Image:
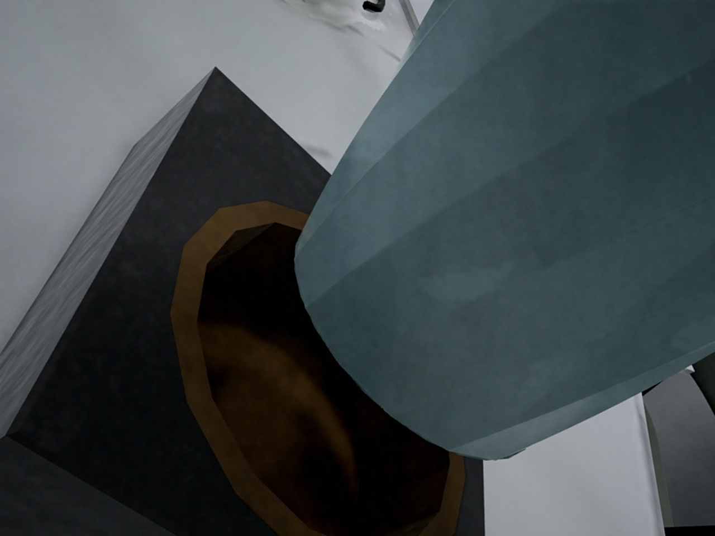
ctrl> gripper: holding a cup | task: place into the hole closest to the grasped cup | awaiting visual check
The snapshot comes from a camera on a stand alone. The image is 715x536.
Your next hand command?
Swing the cup's tail end 12.6 deg down in the image, pivoting on its leading end. Move the cup 3.7 mm closer to the camera. Then guide it straight in.
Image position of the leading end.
(423, 324)
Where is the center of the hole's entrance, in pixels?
(339, 373)
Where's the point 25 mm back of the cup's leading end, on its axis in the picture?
(513, 236)
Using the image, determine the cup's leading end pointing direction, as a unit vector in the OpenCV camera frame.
[-0.58, 0.65, 0.49]
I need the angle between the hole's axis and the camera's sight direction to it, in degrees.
54.7
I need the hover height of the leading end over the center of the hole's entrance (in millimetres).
20.0
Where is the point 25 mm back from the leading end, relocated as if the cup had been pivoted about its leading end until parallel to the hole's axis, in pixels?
(533, 261)
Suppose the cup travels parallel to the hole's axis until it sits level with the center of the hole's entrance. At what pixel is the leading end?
(348, 367)
